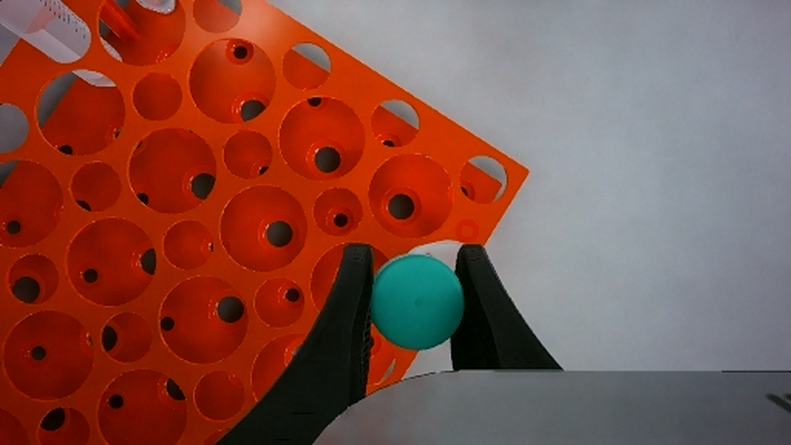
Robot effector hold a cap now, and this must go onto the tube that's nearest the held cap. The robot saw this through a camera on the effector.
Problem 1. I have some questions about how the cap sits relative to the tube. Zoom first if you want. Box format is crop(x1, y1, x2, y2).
crop(300, 140, 560, 400)
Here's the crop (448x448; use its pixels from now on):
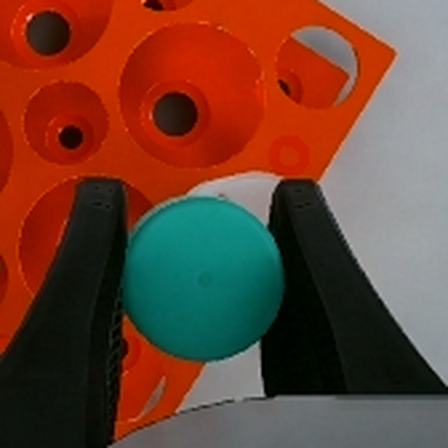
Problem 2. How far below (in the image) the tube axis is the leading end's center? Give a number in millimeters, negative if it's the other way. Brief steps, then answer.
Leading end at [197, 275], tube at [257, 229]
Gap along the axis ≈ 16.7 mm
Pushed straight on, it lands at [187, 268]
Its miss has a component of 39.0 px down in the image
Scale that way ≈ 6.89 px/mm
Offset = 39.0 / 6.89 = 5.7 mm
Final answer: 5.7
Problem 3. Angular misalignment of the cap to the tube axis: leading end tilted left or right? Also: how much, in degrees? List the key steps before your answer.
Leading end at [197, 275]
10 mm back along its center line: [203, 279]
If it were straight, that would be at [204, 280]
The difference has a component of 1.5 px left
At about 8.13 px/mm, that's 1.5 / 8.13 = 0.2 mm
Its tail end leans asin(0.2 / 10) = 1° that way, so its leading end points right
Final answer: 1° right
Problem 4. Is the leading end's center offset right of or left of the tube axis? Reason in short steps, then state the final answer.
Leading end at [197, 275], tube at [257, 229]
Gap along the axis ≈ 16.7 mm
Pushed straight on, it lands at [187, 268]
Its miss has a component of 70.3 px left
Scale that way ≈ 6.84 px/mm
Offset = 70.3 / 6.84 = 10.3 mm
Final answer: left
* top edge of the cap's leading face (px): [197, 193]
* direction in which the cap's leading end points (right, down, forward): [-0.04, 0.06, 1.00]
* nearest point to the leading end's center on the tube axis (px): [275, 231]
